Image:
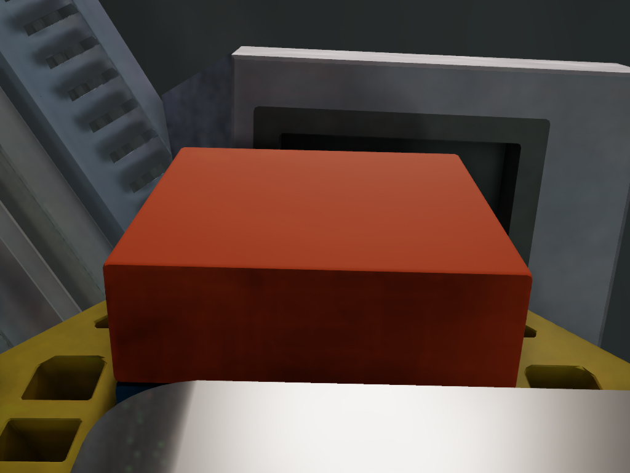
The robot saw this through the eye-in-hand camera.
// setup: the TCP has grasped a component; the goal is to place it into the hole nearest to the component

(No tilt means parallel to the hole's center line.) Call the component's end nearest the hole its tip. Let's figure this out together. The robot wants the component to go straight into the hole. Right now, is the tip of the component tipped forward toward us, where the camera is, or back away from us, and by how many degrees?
Forward toward us, 3 degrees.
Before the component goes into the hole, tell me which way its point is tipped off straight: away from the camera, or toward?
Toward
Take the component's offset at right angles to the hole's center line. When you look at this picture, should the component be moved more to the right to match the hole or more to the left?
right
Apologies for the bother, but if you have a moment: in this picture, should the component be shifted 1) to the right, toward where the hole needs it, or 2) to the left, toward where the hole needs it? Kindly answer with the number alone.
1
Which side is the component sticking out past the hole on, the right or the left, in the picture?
left
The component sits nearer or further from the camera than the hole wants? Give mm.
Nearer, 6.0 mm.
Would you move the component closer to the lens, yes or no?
No
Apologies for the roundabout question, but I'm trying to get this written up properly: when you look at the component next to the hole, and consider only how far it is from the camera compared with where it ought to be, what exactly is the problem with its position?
It's too close to the camera
